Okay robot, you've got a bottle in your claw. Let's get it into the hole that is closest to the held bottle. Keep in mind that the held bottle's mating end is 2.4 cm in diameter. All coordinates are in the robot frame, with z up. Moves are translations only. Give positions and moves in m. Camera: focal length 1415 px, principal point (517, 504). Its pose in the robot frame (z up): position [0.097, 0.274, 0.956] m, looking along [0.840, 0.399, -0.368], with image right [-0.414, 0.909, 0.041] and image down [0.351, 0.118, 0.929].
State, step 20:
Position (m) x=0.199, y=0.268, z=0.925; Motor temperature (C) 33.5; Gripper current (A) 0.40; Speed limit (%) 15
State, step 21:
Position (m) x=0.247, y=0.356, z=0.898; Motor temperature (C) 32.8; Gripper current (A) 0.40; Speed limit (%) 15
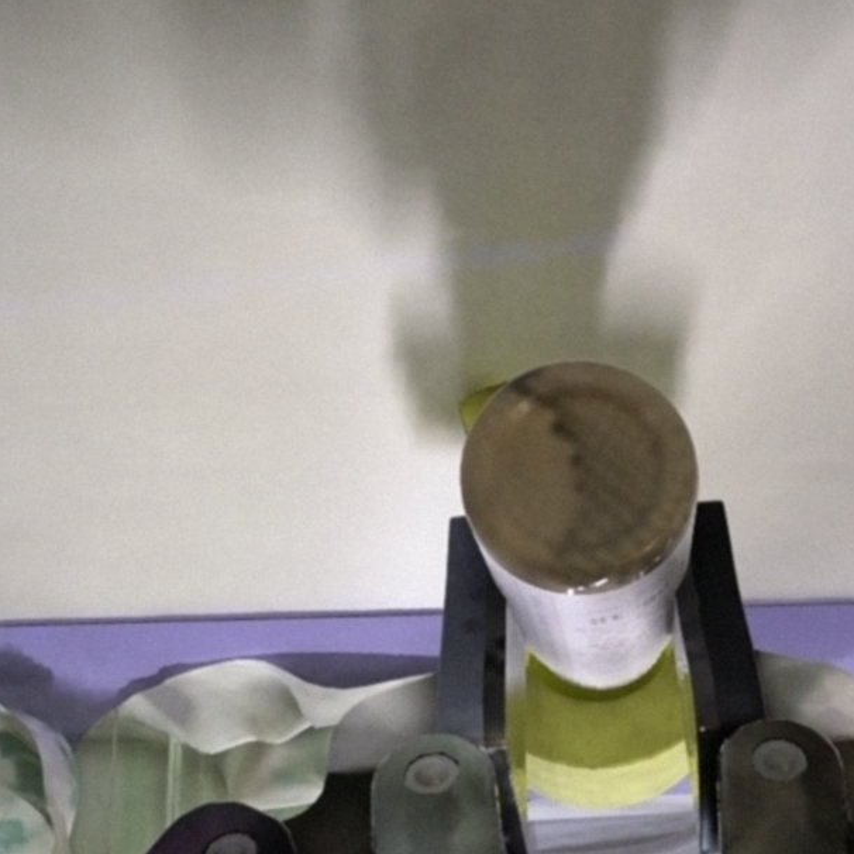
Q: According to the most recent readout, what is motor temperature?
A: 32.8 C
